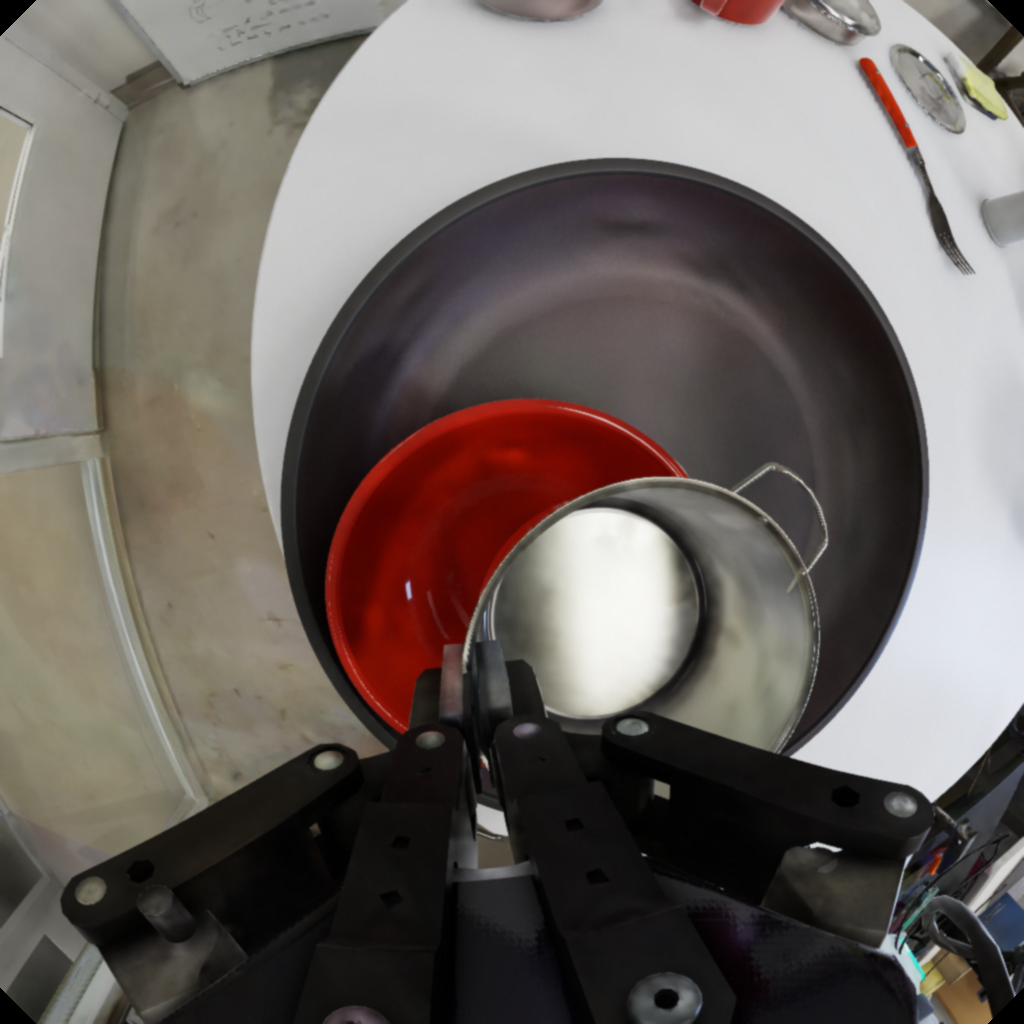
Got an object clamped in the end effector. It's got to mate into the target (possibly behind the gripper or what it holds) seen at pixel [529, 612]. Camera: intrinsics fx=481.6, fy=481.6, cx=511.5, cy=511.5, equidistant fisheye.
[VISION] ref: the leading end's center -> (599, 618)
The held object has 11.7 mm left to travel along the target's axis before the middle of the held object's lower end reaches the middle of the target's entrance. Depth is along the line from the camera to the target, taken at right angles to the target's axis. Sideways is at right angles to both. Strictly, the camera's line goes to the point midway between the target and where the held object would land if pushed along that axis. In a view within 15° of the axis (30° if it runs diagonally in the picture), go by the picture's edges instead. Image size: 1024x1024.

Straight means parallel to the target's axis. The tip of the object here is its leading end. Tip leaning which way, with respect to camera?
Away from the camera.
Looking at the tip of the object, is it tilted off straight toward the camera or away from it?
Away
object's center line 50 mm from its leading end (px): (640, 656)
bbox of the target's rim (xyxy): [337, 411, 708, 761]
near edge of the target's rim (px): (452, 426)
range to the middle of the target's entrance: 18.8 cm
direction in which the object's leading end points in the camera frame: [-0.04, 0.00, 1.00]
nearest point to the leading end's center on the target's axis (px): (531, 624)
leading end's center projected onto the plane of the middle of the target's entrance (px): (593, 606)
